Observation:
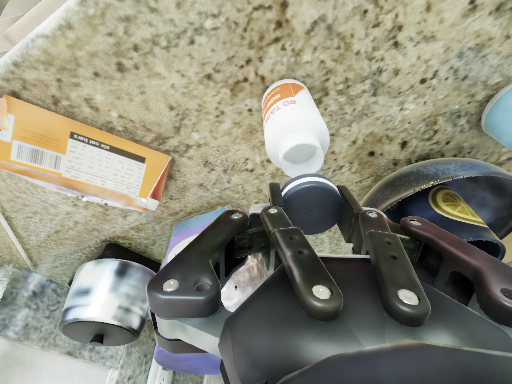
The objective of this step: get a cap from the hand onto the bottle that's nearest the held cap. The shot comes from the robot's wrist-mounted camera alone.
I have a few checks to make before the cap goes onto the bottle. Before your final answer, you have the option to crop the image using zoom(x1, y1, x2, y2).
zoom(240, 130, 380, 270)
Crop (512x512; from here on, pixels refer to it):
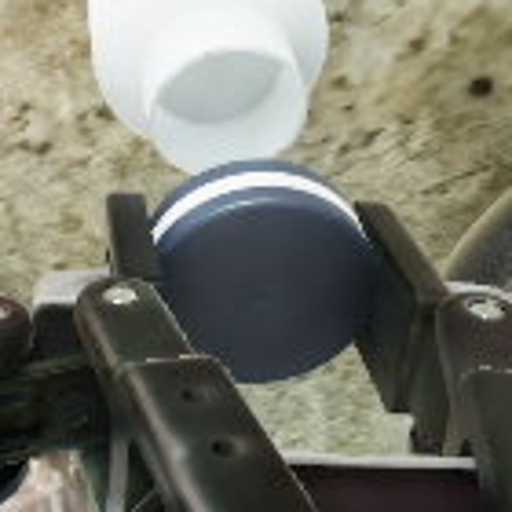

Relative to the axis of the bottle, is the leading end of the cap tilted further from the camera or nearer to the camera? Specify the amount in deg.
further, 10 deg

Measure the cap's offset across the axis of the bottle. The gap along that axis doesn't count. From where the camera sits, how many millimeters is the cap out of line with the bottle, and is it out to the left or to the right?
2.9 mm, to the left

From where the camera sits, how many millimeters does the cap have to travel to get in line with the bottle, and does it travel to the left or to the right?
2.9 mm, to the right

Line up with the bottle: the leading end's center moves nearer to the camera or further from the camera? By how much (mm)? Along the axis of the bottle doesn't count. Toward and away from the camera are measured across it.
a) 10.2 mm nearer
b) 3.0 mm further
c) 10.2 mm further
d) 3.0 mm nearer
a

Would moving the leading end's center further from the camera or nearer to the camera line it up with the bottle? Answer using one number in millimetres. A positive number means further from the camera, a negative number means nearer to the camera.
-10.2
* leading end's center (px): x=248, y=252
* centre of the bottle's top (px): x=227, y=115
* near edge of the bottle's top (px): x=210, y=49
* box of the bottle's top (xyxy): [148, 45, 307, 176]
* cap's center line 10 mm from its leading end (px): x=256, y=285
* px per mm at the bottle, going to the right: 5.2
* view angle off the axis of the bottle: 37 deg
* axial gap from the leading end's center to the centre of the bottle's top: 28.5 mm
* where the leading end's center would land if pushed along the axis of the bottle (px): x=223, y=157
